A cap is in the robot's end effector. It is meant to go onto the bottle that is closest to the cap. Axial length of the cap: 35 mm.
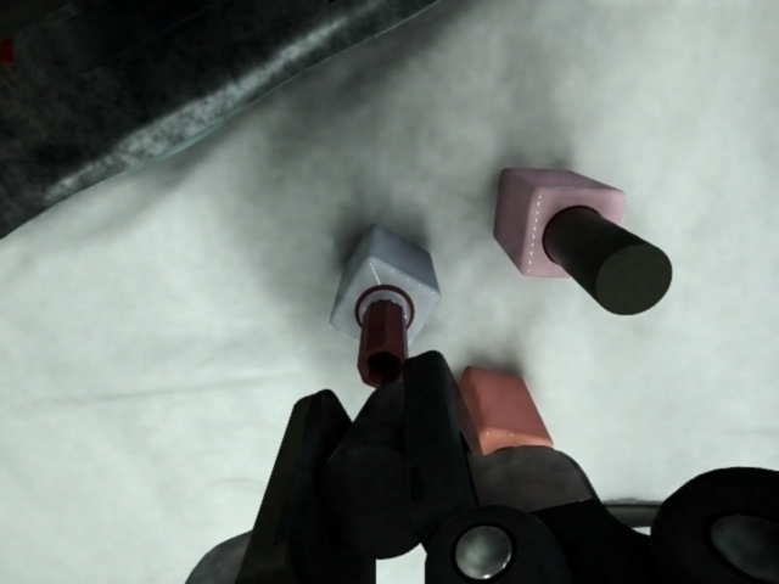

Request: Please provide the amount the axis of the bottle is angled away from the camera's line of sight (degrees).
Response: 31.6
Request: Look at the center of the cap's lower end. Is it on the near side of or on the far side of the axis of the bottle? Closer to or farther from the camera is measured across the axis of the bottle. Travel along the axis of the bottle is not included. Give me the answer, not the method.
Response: Far side
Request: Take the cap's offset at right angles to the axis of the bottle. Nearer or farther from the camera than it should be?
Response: farther
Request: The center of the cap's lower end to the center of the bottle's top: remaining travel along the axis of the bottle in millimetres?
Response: 16.8 mm
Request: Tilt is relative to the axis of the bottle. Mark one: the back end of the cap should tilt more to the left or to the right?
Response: right
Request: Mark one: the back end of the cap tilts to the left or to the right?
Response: left
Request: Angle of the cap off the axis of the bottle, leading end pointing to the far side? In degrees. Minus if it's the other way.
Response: +18.8
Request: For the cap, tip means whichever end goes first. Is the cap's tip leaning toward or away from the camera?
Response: It's leaning away from the camera.
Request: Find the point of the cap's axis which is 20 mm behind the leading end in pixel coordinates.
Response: (389, 458)
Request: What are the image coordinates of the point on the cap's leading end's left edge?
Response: (362, 417)
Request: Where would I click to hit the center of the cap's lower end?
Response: (402, 419)
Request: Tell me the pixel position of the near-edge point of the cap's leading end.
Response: (403, 380)
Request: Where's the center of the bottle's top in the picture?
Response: (383, 368)
